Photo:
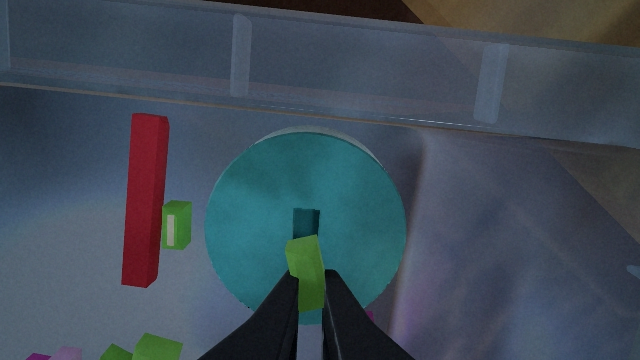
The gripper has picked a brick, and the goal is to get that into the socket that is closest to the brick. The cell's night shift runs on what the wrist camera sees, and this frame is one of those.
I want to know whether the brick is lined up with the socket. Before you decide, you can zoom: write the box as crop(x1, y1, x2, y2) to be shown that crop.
crop(250, 150, 410, 310)
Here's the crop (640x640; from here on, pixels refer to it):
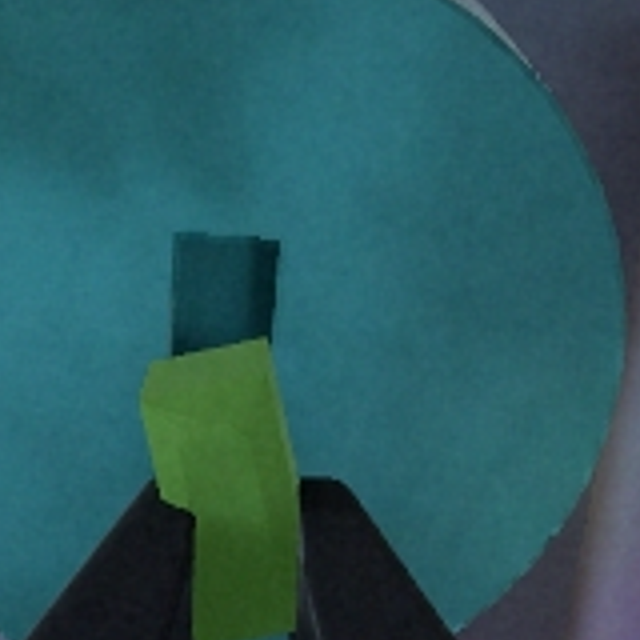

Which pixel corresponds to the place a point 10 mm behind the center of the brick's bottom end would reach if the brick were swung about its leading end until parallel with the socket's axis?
x=228, y=531

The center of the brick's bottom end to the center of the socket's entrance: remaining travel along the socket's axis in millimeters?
27 mm

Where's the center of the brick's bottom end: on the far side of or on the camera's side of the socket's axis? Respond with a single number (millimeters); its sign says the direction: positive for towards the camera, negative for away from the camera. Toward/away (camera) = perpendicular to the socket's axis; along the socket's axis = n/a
0

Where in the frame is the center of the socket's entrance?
x=220, y=334

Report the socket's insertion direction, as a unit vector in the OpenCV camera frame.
[0.01, -0.20, 0.98]

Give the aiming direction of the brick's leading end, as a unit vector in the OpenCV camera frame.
[-0.01, -0.10, 0.99]

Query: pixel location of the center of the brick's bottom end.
x=234, y=466

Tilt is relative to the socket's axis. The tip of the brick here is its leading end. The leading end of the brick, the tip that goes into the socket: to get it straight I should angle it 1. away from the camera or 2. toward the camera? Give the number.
2

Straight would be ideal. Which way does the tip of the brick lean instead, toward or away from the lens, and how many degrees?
Away from the lens, 5.7°

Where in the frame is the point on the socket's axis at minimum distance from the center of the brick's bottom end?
x=201, y=466

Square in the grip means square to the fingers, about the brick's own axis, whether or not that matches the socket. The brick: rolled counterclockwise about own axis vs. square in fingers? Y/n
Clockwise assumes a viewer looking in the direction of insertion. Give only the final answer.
Yes

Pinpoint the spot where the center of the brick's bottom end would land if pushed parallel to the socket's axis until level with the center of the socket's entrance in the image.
x=247, y=334

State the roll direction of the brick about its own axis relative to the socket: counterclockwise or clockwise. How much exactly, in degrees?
Counterclockwise, 16.6°
